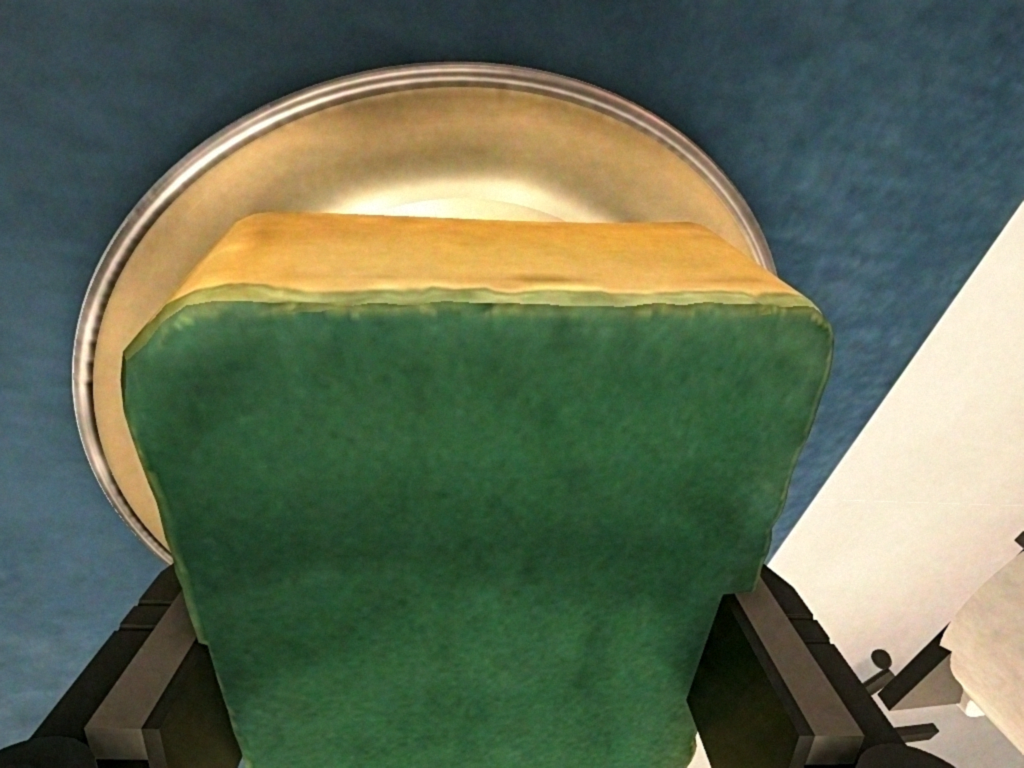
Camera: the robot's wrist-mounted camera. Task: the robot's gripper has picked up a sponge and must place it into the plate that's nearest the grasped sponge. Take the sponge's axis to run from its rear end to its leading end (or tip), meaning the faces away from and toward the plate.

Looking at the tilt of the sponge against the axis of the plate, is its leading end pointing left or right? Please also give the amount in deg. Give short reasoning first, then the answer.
Leading end at (472, 530)
20 mm back along its center line: (490, 628)
If it were straight, that would be at (492, 636)
The difference has a component of 0.3 px left
At about 6.95 px/mm, that's 0.3 / 6.95 = 0.0 mm
Its rear end leans asin(0.0 / 20) = 0° that way
Final answer: 0°

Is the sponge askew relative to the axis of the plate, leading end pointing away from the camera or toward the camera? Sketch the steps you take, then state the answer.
If it were straight, the sponge would be seen about 49° from end-on
It's seen about 44° from end-on
Its rear end leans 49 - 44 = 5° toward the camera, so its leading end points away from the camera
Final answer: away

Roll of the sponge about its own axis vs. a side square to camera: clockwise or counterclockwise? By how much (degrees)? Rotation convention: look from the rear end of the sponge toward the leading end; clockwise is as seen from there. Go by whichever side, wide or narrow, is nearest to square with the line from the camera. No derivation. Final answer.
clockwise, 10°

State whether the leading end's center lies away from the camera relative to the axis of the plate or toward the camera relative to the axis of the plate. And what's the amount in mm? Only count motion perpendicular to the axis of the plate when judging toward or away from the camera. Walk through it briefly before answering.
Leading end at (472, 530), plate at (467, 443)
Gap along the axis ≈ 23.8 mm
Pushed straight in, it lands at (456, 442)
Its miss has a component of 3.9 px toward the camera
Scale that way ≈ 3.67 px/mm
Offset = 3.9 / 3.67 = 1.1 mm
Final answer: toward, 1.1 mm
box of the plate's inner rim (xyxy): [93, 87, 771, 636]
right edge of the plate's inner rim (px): (767, 382)
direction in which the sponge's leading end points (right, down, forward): [-0.18, -0.49, 0.85]
